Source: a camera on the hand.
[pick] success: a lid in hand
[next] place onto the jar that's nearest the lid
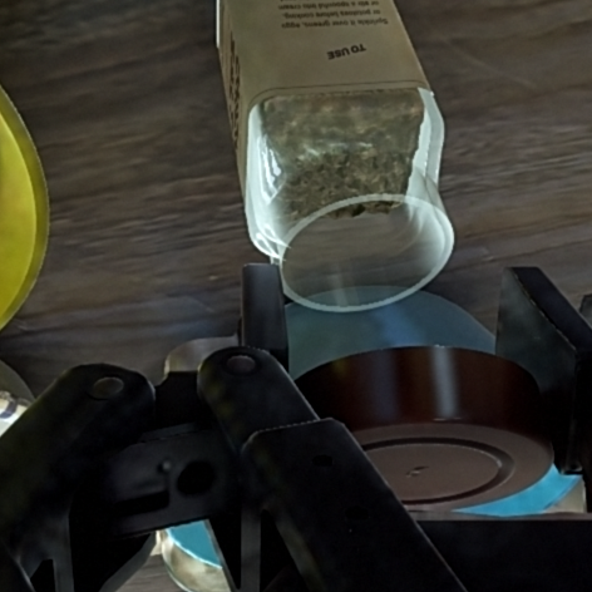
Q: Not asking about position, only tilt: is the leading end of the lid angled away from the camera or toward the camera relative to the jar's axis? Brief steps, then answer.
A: If it were straight, the lid would be seen about 62° from end-on
It's seen about 67° from end-on
Its rear end leans 67 - 62 = 5° away from the camera, so its leading end points toward the camera
Answer: toward
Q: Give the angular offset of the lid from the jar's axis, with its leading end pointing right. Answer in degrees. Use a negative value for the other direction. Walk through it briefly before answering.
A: Leading end at [406, 403]
10 mm back along its center line: [413, 460]
If it were straight, that would be at [421, 456]
The difference has a component of 9.0 px left
At about 6.05 px/mm, that's 9.0 / 6.05 = 1.5 mm
Its rear end leans asin(1.5 / 10) = 9° that way, so its leading end points right
Answer: 9
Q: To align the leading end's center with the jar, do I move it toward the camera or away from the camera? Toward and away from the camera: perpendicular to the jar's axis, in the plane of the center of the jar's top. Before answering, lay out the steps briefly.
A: Leading end at [406, 403], jar at [363, 257]
Gap along the axis ≈ 37.7 mm
Pushed straight on, it lands at [360, 239]
Its miss has a component of 18.2 px toward the camera
Scale that way ≈ 2.98 px/mm
Offset = 18.2 / 2.98 = 6.1 mm
Answer: away
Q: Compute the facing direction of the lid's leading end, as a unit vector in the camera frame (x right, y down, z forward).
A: [0.01, -0.79, 0.62]
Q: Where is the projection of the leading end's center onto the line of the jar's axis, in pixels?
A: [408, 419]
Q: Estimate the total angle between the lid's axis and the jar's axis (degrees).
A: 9°
